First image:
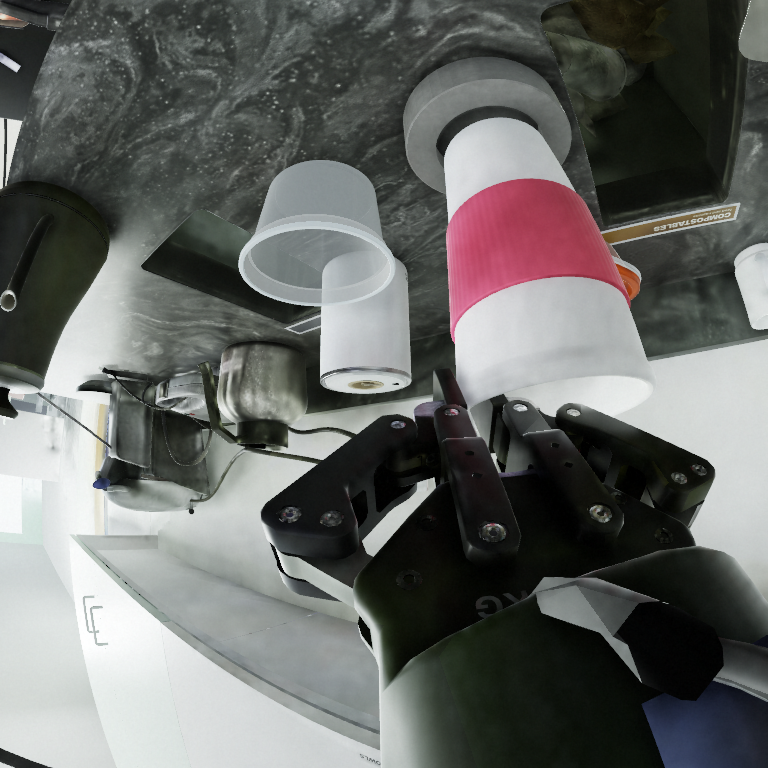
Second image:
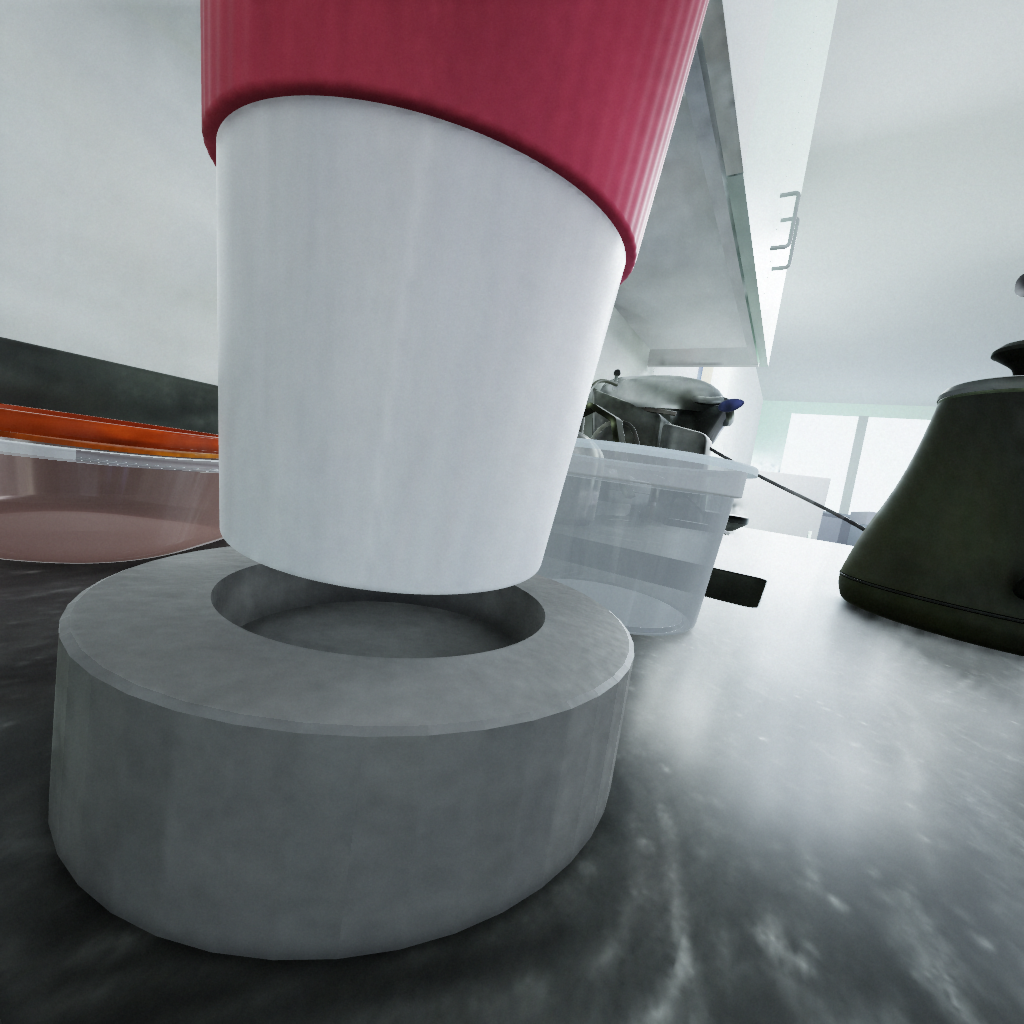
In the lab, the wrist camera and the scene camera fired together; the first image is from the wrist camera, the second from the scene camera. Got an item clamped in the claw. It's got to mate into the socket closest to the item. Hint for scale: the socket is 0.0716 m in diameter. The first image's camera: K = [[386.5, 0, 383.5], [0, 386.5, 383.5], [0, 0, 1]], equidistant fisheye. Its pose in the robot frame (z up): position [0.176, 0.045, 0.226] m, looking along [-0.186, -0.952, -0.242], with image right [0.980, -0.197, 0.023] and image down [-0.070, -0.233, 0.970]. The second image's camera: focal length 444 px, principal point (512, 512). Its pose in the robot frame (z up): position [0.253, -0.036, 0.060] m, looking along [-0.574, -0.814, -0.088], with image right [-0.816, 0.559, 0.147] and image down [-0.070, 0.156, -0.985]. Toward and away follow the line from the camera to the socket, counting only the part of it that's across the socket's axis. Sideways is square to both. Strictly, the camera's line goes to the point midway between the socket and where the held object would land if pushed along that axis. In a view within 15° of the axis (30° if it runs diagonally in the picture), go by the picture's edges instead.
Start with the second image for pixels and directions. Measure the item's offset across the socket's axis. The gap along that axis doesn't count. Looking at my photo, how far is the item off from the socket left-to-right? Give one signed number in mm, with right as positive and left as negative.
-1.3 mm
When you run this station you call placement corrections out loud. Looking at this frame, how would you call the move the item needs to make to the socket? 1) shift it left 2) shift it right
2
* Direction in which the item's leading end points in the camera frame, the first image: [-0.02, -0.94, 0.33]
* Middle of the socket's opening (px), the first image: (490, 148)
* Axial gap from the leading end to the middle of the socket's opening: 12.9 mm
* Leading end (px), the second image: (395, 537)
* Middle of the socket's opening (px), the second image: (394, 591)
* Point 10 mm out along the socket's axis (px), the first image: (493, 158)
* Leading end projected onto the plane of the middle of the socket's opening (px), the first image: (493, 147)
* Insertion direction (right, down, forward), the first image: [-0.02, -0.97, 0.24]
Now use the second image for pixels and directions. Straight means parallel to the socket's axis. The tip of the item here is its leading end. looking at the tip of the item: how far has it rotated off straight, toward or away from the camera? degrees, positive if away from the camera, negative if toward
+5°
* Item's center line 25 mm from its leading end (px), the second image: (411, 428)
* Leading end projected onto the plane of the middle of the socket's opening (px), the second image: (388, 592)
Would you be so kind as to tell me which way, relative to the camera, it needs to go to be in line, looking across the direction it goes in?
Away from the camera
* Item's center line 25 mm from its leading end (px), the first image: (505, 185)
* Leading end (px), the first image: (496, 160)
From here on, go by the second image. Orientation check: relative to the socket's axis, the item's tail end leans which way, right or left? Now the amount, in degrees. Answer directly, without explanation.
1 deg right
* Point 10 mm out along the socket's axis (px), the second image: (399, 549)
